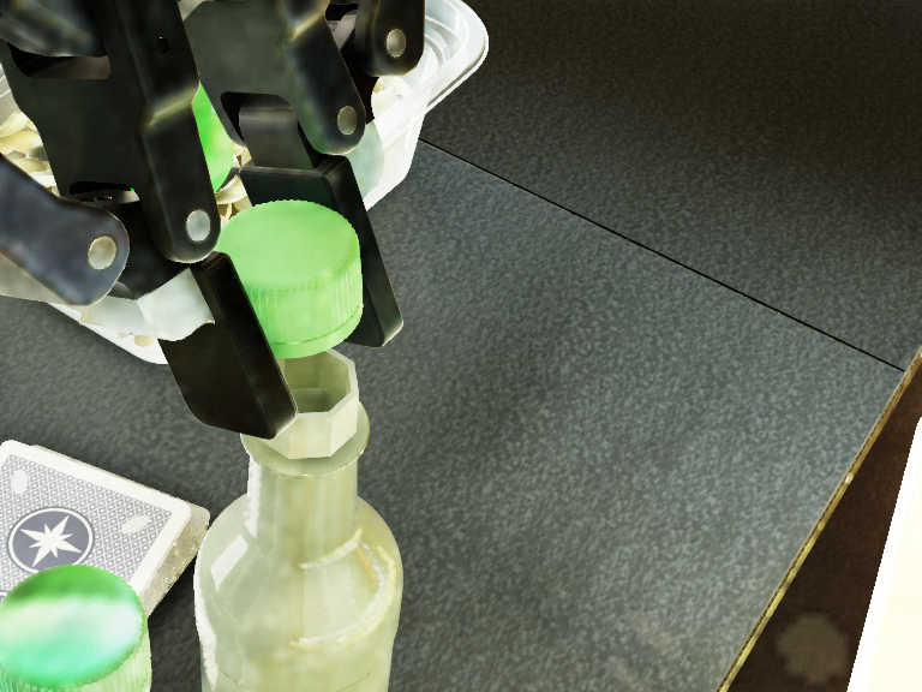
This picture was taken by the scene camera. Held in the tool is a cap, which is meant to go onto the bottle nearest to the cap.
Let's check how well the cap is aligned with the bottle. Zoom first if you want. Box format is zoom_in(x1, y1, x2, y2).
zoom_in(130, 210, 460, 540)
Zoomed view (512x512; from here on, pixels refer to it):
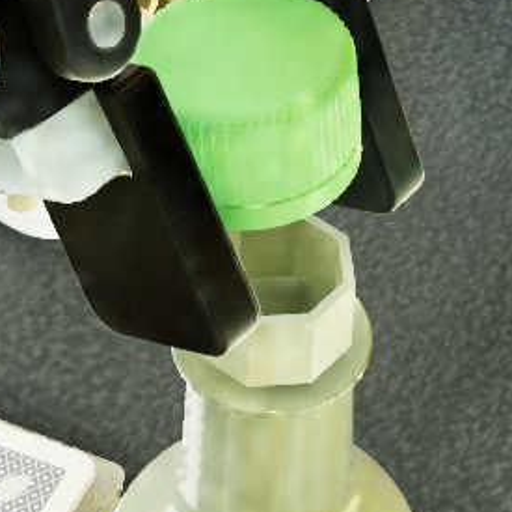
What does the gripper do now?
Tilt the cap's tail end 5 degrees right and 4 degrees closer to the camera, pivoting on its lower end. Shift the cap 3 mm right and 7 mm farther from the camera. Then slide it straight on.
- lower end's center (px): (249, 154)
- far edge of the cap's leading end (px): (253, 82)
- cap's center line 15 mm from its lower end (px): (239, 54)
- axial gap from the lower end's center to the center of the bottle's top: 27 mm
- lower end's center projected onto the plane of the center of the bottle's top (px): (245, 307)
